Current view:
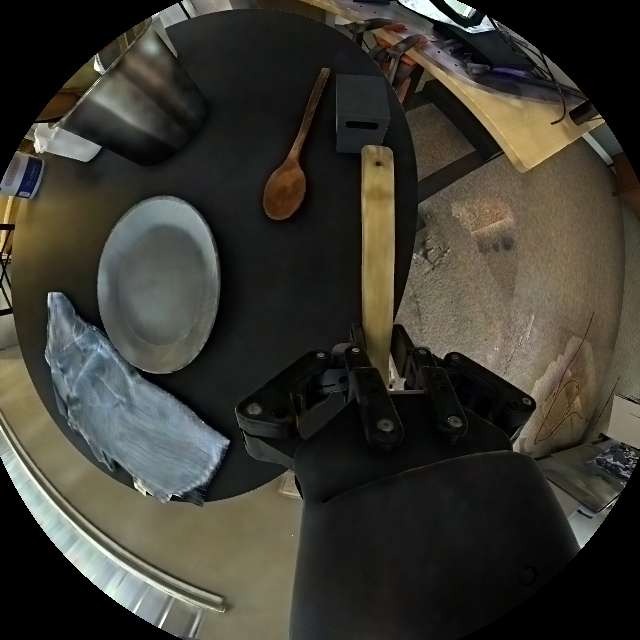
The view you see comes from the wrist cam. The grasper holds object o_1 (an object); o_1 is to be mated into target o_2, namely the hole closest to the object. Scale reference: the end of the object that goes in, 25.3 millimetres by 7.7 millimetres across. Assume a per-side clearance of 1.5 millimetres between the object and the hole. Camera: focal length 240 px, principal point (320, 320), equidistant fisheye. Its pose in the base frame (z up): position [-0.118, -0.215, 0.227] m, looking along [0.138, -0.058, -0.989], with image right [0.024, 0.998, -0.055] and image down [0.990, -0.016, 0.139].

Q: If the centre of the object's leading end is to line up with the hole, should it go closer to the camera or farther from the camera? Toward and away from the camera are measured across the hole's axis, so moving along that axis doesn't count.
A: Farther
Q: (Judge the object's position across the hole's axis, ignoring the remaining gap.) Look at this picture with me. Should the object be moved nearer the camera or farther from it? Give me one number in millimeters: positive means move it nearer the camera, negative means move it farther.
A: -5.8 mm
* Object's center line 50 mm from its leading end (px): (379, 201)
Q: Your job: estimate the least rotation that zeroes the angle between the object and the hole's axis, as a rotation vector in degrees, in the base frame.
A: [0, 4, 1]
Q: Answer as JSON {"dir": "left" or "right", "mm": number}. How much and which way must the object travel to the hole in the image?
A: {"dir": "left", "mm": 11.1}
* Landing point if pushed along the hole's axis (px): (374, 121)
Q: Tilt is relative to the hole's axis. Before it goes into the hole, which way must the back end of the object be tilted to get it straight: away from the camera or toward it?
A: The back end must be tilted 4° away from the camera.
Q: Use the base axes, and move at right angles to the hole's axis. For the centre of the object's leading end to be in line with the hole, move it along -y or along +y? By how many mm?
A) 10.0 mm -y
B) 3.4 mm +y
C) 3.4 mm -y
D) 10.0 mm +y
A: A
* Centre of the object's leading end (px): (377, 147)
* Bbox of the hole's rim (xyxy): [345, 121, 378, 129]
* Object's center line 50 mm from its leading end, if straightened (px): (380, 202)
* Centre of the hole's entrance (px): (361, 125)
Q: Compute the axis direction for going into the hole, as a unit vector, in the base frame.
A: [-1.00, 0.04, 0.00]
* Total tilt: 4 degrees
